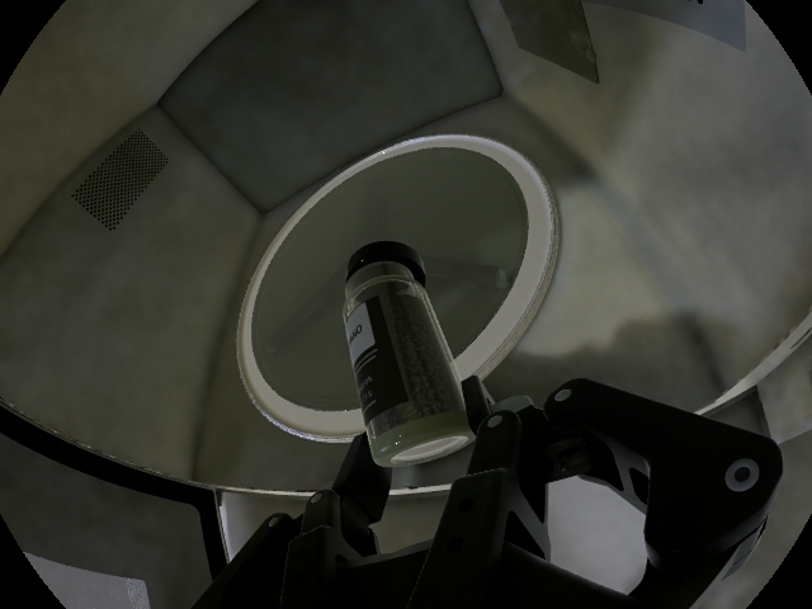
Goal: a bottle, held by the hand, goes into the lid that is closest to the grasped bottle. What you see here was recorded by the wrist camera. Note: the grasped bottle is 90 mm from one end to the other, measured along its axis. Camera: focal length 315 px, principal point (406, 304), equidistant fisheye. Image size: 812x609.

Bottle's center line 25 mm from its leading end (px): (390, 323)
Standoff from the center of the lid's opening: 6 mm
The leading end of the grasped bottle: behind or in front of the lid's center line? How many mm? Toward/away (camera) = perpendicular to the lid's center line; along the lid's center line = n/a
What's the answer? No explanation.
3 mm in front
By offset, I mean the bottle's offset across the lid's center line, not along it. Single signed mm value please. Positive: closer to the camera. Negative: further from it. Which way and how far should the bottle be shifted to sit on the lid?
-3
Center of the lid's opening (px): (386, 284)
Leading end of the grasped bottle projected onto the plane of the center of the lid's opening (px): (379, 280)
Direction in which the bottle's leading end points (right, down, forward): [-0.26, -0.73, 0.63]
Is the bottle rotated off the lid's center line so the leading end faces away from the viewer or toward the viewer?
Away
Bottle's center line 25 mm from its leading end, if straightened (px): (380, 325)
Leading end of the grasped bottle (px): (379, 287)
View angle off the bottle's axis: 47°
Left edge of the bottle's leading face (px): (345, 293)
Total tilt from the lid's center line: 11°
